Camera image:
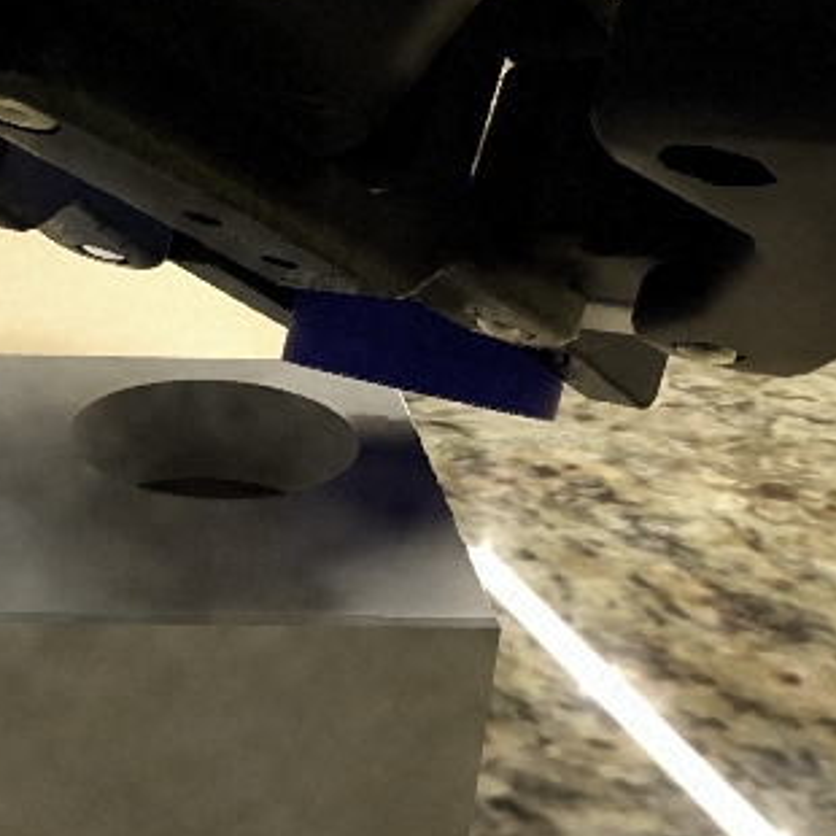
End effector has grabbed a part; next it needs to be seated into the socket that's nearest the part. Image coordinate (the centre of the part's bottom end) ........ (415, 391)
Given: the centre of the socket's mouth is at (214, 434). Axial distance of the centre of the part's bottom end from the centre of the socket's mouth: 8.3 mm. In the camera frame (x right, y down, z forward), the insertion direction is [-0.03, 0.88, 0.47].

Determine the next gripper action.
Tilt the part's top 9° left and 22° to the near side, pivoting on its leading end. Move the part 21.7 mm left and 3.3 mm to the far side. Then push it straight in.
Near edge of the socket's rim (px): (200, 498)
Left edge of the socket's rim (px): (71, 423)
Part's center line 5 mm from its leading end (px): (426, 346)
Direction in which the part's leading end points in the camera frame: [-0.22, 0.97, 0.11]
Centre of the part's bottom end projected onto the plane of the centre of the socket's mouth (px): (407, 461)
